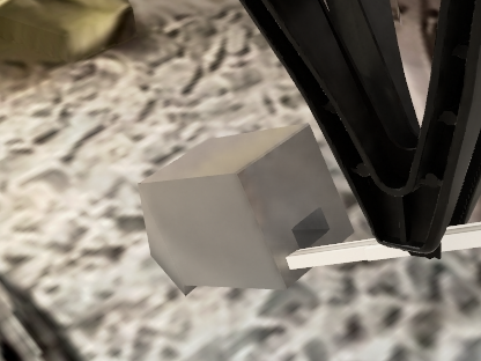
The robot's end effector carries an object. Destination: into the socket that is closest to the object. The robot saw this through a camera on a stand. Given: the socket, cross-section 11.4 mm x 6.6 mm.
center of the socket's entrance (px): (311, 229)
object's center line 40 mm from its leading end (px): (438, 239)
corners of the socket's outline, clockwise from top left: (291, 228), (320, 206), (330, 229), (301, 253)
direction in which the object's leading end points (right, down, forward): [-0.67, 0.22, 0.70]
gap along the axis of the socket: 1.9 mm
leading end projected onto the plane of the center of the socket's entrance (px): (287, 259)
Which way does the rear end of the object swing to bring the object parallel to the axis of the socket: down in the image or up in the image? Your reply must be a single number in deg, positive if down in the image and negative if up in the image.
+6
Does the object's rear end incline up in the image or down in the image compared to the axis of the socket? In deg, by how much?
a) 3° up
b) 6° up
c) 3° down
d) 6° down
b
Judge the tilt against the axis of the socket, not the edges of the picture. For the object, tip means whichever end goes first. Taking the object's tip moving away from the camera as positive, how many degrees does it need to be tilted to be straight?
5°
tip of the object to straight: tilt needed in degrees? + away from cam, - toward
+5°
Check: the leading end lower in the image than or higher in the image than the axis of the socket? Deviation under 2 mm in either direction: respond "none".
lower
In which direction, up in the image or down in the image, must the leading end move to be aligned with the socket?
up
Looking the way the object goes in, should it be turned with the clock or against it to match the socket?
Against it
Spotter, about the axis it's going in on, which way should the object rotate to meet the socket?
Counterclockwise
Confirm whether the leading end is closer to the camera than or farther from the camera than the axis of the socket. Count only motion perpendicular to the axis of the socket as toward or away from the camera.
closer
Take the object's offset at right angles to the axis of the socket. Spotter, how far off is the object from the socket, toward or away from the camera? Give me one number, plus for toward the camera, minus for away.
+8.0 mm
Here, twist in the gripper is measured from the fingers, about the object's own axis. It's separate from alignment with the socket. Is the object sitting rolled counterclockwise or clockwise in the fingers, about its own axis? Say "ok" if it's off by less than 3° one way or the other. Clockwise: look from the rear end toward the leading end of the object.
ok
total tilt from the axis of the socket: 8°
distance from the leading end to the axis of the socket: 10.7 mm
